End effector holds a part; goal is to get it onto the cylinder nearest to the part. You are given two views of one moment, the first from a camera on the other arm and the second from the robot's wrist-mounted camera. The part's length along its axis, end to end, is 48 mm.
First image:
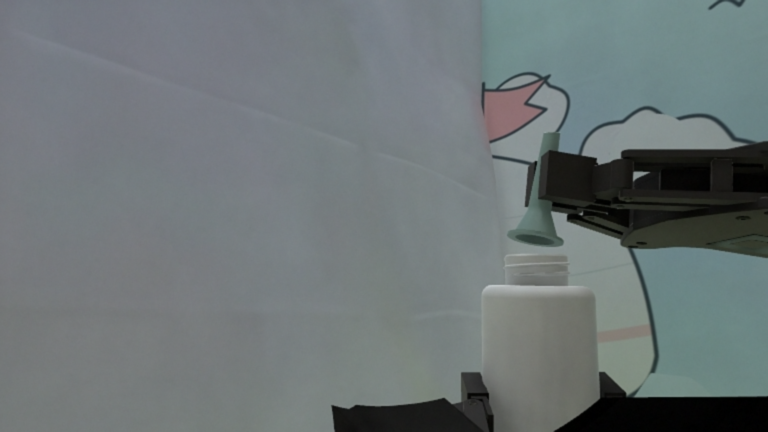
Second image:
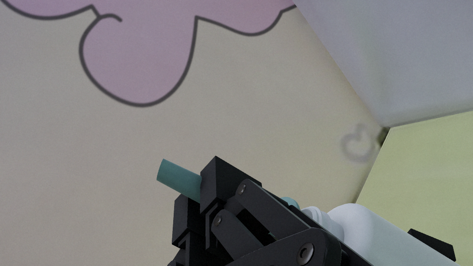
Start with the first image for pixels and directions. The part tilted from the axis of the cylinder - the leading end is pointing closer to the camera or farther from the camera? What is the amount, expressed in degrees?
8° closer
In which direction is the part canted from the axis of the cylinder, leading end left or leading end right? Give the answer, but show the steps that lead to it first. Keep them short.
Leading end at (534,239)
30 mm back along its center line: (546,169)
If it were straight, that would be at (531,165)
The difference has a component of 14.4 px right
At about 2.58 px/mm, that's 14.4 / 2.58 = 5.6 mm
Its back end leans asin(5.6 / 30) = 11° that way, so its leading end points left
Final answer: left
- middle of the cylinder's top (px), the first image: (535,254)
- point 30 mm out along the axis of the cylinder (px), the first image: (532,180)
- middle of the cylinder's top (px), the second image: (292,237)
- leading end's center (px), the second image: (278,228)
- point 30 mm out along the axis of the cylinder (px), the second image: (217,192)
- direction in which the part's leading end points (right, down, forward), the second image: [0.78, 0.45, 0.43]
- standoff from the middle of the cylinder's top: 5.9 mm
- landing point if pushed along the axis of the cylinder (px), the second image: (292,237)
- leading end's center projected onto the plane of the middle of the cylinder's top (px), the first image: (535,254)
